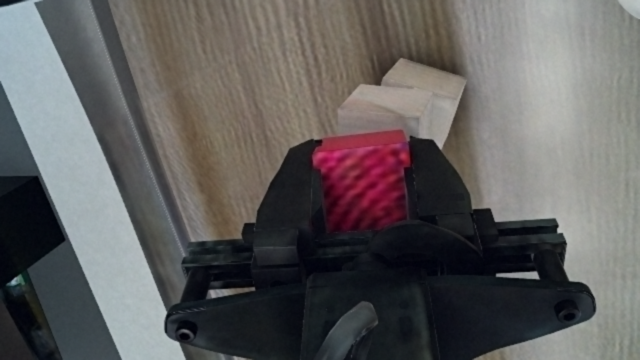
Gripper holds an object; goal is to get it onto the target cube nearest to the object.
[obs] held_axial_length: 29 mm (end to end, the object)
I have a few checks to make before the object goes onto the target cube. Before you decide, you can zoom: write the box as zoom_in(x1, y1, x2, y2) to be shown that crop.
zoom_in(310, 110, 490, 290)
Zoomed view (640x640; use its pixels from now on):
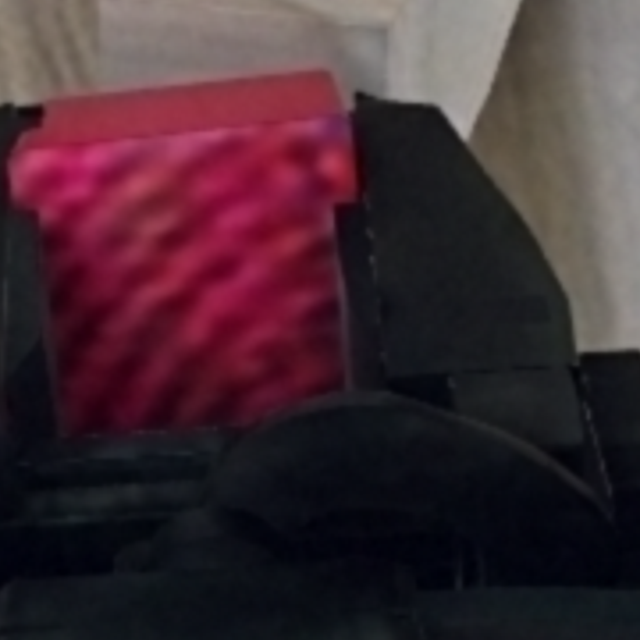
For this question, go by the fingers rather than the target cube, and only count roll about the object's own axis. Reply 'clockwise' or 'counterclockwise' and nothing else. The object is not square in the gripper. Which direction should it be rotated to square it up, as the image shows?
clockwise
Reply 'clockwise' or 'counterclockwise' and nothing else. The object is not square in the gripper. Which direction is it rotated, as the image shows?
counterclockwise
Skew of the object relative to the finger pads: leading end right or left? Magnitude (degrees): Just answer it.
0 degrees
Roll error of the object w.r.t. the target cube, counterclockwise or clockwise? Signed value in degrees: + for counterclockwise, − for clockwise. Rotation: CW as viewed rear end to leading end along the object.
10
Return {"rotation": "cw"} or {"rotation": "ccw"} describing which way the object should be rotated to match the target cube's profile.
{"rotation": "cw"}
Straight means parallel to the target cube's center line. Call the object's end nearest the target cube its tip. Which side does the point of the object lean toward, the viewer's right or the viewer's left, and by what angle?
The viewer's left, 14°
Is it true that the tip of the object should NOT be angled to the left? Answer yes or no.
yes
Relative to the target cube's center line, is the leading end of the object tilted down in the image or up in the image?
Down
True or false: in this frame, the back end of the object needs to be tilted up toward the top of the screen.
False
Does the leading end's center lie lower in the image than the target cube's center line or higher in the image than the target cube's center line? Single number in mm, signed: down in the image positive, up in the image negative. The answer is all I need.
3
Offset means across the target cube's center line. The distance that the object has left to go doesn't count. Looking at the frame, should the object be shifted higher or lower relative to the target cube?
Higher
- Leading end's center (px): (200, 229)
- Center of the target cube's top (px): (235, 146)
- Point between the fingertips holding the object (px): (194, 208)
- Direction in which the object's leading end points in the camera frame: [0.09, -0.23, 0.97]
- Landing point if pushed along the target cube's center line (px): (234, 175)
